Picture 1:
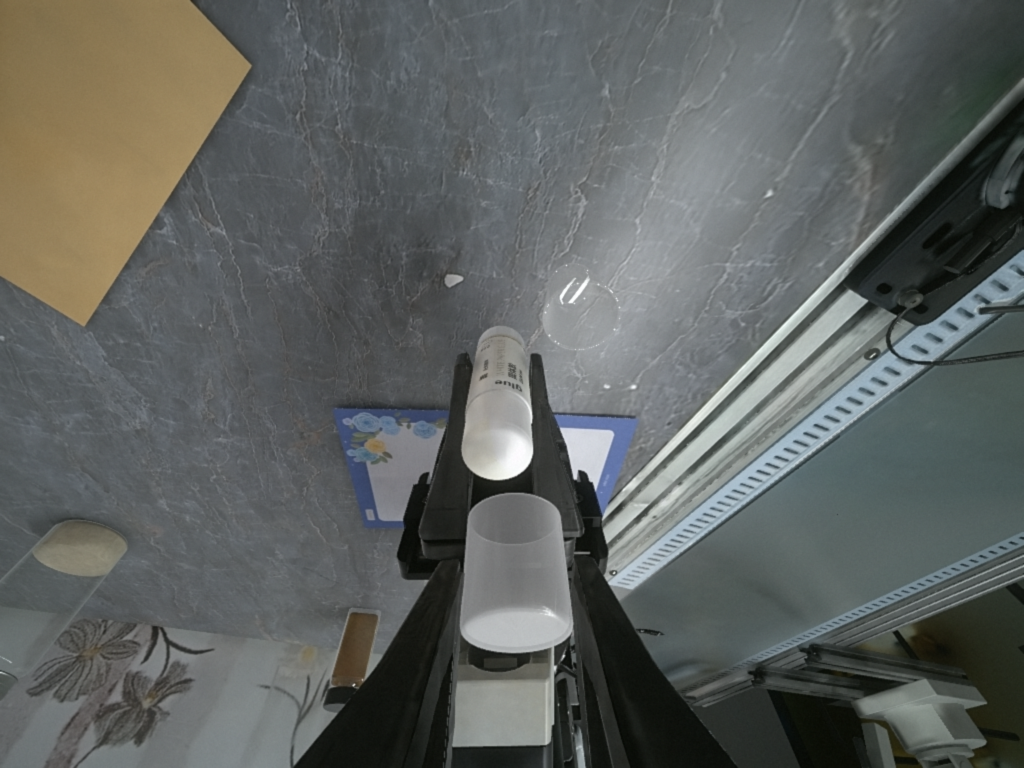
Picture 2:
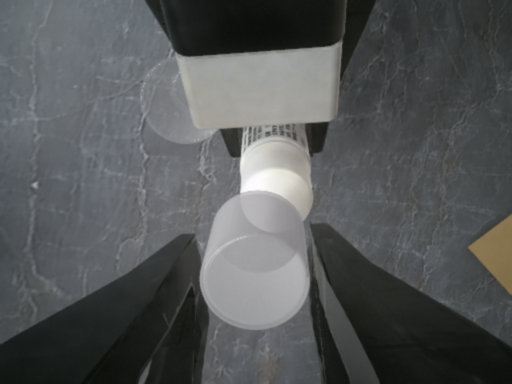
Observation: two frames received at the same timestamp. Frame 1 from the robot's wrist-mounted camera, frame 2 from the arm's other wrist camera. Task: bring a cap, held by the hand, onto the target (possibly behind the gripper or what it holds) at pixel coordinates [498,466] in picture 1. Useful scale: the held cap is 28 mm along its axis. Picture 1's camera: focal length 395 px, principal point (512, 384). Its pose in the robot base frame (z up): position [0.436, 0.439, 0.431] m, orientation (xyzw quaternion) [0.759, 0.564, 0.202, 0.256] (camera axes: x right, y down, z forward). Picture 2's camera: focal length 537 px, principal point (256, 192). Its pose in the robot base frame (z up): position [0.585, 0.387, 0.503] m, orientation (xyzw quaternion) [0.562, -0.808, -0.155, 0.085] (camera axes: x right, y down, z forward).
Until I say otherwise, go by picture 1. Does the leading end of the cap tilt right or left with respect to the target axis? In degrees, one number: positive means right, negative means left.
0
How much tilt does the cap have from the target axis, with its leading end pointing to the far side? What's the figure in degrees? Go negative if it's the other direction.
0
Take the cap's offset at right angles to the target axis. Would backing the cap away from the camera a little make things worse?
No
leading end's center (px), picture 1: (514, 520)
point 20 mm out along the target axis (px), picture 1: (498, 521)
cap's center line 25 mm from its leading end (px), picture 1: (516, 619)
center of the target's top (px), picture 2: (274, 199)
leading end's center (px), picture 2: (258, 233)
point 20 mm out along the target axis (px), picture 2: (274, 225)
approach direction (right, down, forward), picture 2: [0.04, -0.35, 0.94]
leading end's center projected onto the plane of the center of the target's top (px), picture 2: (260, 205)
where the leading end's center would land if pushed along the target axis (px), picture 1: (512, 462)
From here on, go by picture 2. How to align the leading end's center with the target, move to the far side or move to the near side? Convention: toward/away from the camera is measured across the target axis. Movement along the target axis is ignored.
near side
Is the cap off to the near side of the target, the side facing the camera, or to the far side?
far
